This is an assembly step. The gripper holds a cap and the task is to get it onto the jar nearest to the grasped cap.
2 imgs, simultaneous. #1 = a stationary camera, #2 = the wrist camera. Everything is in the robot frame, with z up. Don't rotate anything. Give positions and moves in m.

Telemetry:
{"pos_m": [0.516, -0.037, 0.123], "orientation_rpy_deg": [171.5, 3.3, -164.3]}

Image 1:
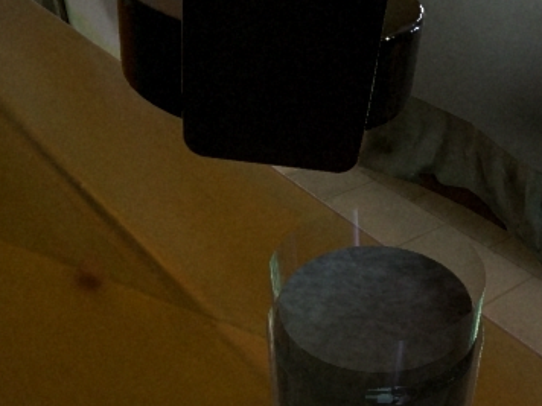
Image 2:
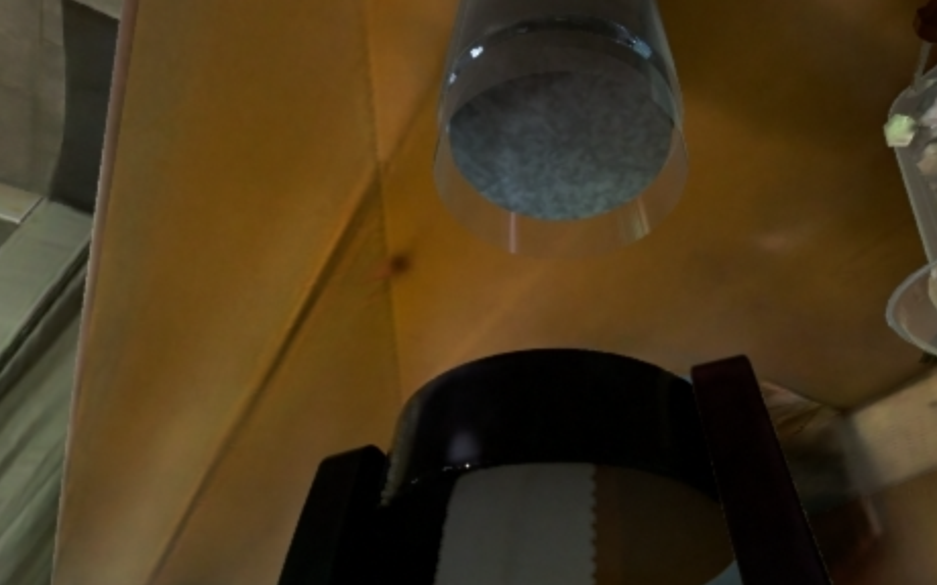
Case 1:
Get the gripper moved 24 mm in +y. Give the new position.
[0.516, -0.013, 0.123]
